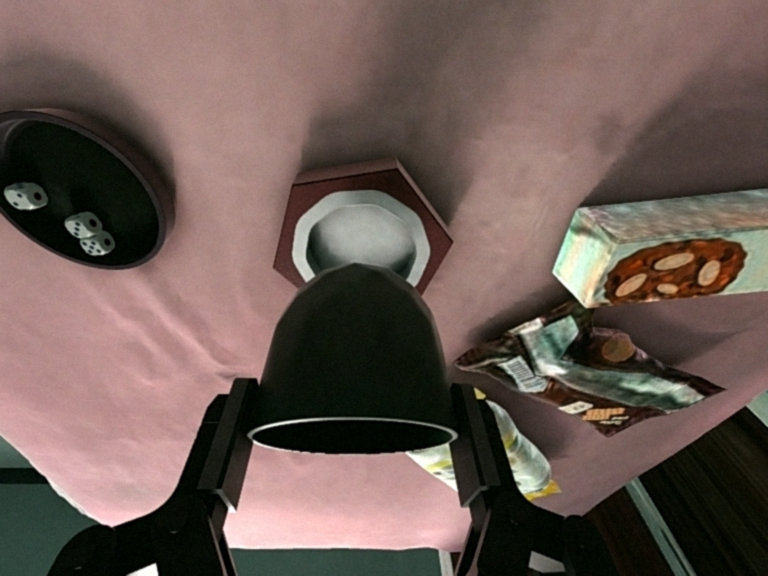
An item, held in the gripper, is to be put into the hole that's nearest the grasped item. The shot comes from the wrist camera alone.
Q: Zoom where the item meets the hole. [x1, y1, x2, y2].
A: [190, 100, 620, 530]
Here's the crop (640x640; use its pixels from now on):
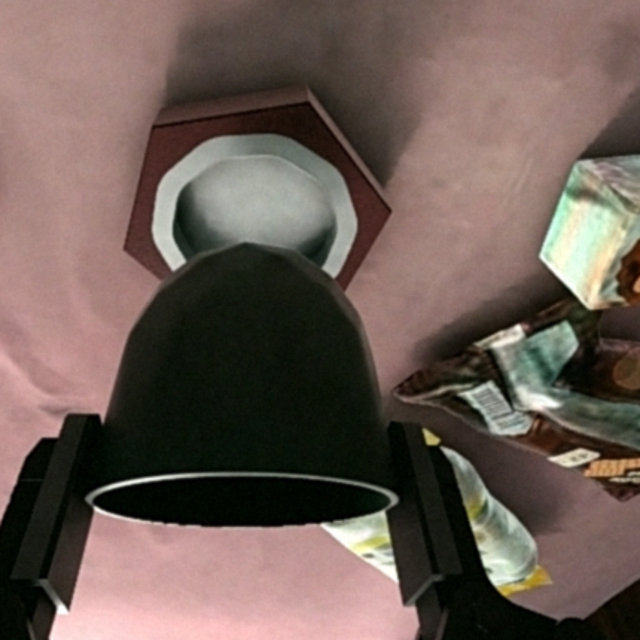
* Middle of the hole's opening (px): (255, 232)
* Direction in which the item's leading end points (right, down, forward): [-0.01, -0.83, 0.56]
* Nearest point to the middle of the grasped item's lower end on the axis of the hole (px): (253, 280)
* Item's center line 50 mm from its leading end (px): (247, 434)
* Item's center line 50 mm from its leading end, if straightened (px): (248, 405)

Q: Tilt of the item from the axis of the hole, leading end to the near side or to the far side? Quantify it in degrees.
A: Near side, 18.6 degrees

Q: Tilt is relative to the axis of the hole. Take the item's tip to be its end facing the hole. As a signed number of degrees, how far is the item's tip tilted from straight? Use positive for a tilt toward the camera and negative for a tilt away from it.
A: +18.6°
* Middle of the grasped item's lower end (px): (253, 283)
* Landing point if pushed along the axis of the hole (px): (255, 234)
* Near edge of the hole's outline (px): (258, 153)

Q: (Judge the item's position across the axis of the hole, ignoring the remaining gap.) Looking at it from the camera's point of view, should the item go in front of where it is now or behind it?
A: front
